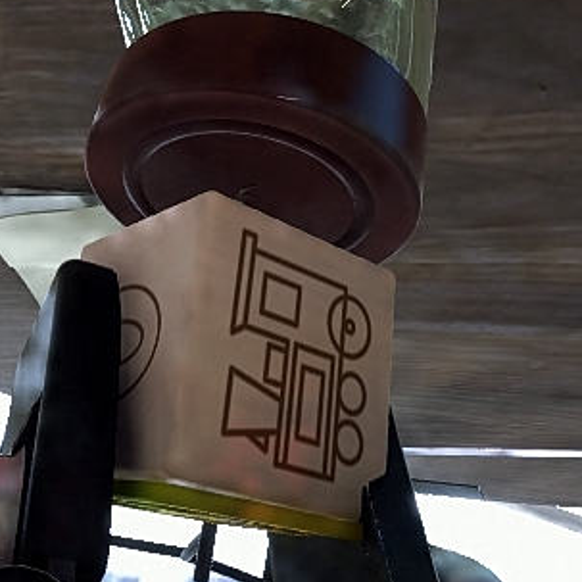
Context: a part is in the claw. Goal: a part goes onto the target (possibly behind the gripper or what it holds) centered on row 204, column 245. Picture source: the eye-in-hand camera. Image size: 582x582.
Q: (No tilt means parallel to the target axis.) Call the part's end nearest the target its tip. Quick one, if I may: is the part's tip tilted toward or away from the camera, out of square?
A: Toward
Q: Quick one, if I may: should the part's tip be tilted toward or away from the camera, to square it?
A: Away
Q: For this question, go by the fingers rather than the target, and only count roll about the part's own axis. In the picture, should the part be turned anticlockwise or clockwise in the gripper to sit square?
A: anticlockwise
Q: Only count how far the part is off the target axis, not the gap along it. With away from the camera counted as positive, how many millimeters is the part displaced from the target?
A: -2.7 mm
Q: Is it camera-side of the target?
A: Yes.
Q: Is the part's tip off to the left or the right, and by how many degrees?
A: The left, 4°
